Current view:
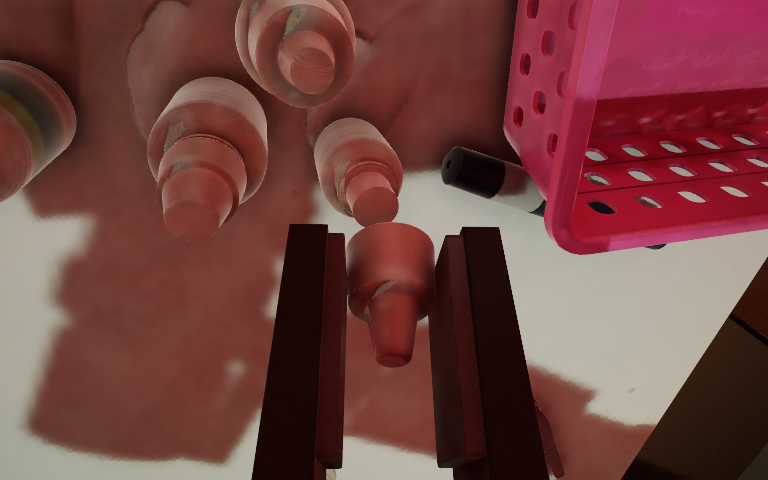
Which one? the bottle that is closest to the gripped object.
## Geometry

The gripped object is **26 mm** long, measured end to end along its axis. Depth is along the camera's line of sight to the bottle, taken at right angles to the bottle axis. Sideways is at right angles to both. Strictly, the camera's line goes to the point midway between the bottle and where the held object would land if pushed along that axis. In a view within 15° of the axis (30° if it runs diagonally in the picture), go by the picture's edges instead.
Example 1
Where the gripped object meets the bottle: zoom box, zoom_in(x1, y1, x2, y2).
zoom_in(230, 100, 560, 430)
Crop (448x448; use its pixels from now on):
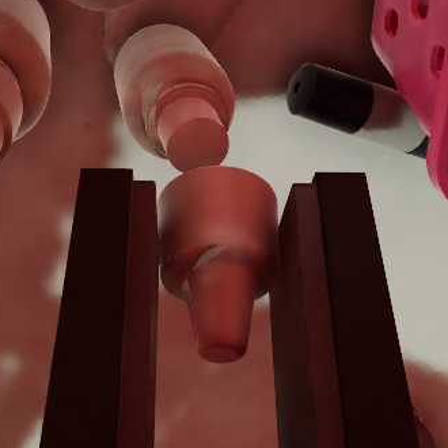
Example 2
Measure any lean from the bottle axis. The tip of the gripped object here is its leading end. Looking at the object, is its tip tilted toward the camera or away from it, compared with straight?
toward
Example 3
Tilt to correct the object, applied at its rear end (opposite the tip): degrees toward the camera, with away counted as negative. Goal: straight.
14.1°
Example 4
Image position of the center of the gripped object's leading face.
(217, 204)
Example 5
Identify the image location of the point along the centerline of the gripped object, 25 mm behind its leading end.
(221, 349)
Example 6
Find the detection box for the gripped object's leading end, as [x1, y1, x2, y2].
[157, 163, 276, 239]
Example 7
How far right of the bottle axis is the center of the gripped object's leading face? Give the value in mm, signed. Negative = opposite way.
-1.2
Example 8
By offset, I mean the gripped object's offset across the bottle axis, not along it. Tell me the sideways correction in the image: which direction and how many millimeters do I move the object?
Right, 1.2 mm
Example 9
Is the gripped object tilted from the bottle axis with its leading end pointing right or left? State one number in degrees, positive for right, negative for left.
17.3
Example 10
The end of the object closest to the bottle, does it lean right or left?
It leans right.
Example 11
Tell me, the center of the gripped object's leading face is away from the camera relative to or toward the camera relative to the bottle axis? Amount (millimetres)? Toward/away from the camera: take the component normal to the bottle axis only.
toward, 4.9 mm
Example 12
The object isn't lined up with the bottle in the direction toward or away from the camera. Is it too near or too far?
Too near
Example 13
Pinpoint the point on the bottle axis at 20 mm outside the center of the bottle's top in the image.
(221, 197)
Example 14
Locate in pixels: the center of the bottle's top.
(198, 147)
